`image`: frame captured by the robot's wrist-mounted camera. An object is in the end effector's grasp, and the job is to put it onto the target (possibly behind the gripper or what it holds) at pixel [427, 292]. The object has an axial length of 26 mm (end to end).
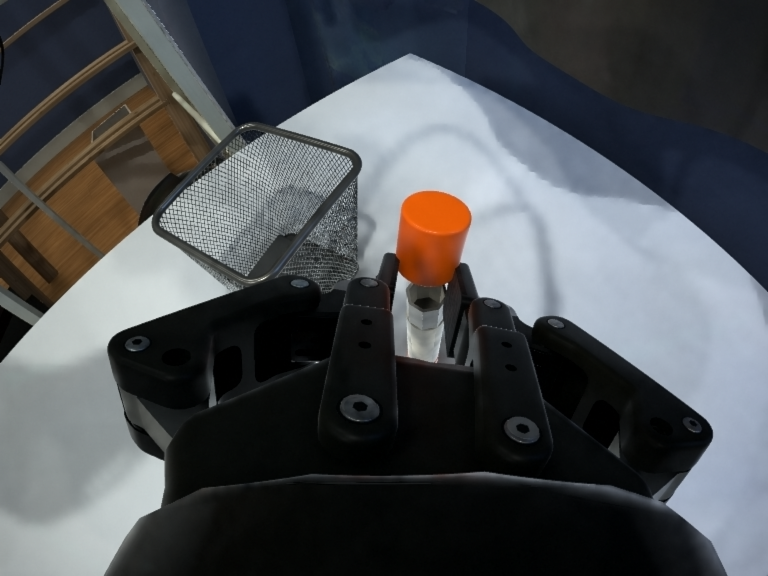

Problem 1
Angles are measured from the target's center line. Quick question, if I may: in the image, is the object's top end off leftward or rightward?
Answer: It is off 7° rightward.
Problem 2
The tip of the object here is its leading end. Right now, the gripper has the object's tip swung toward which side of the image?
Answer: Left
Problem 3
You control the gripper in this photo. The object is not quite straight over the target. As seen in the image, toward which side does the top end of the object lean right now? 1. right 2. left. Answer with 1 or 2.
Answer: 1
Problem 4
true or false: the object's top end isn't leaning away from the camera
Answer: false
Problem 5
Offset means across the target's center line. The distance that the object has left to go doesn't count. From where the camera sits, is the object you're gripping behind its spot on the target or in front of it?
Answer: In front
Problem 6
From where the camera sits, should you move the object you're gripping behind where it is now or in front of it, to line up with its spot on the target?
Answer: Behind
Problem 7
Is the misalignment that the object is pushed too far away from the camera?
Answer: No
